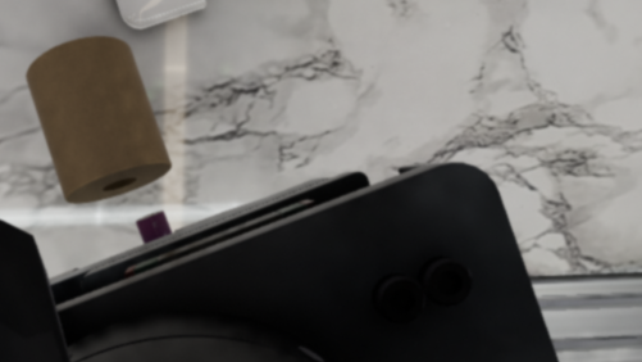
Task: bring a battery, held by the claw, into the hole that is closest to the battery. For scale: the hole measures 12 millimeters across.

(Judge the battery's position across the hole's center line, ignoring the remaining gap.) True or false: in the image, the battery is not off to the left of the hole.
True
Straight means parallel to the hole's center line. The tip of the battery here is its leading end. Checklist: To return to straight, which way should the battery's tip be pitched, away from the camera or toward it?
The tip should be pitched 11° away from the camera.
